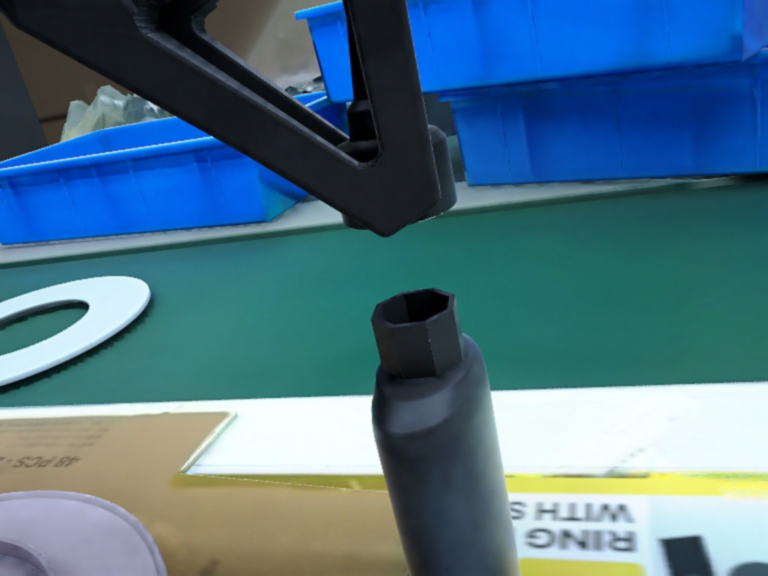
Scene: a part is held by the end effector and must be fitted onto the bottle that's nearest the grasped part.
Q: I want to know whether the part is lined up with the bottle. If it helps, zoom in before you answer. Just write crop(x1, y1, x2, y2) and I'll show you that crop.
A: crop(320, 200, 510, 390)
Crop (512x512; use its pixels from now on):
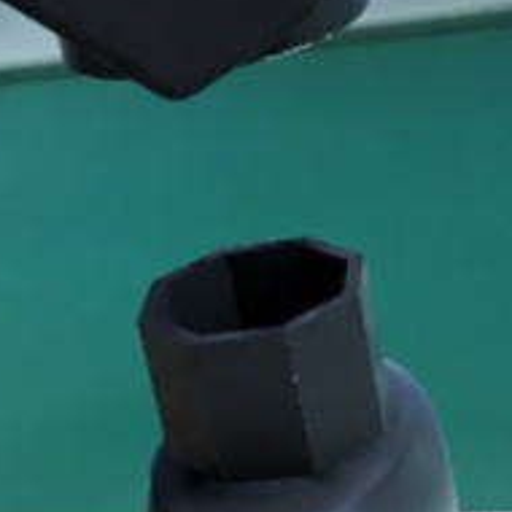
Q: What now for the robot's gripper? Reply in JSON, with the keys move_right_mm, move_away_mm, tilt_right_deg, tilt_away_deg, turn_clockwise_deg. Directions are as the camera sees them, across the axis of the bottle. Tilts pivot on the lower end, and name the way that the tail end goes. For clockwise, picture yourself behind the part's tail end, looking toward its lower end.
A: {"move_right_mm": -1.5, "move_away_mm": -0.2, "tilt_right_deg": 0, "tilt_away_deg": -2, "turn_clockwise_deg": 0}
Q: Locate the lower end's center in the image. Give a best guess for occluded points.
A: (216,30)
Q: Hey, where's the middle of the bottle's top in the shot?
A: (251,288)
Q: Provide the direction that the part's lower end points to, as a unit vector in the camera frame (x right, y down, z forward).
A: [0.21, 0.92, 0.34]
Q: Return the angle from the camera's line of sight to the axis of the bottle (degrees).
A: 66
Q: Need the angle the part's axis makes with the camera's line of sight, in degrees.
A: 76
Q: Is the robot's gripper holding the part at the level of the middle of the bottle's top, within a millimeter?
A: No
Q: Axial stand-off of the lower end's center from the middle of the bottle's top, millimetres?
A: 23.5 mm
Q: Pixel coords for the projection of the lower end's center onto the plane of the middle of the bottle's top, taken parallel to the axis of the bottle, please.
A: (268,283)
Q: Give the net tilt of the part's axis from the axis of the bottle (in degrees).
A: 2
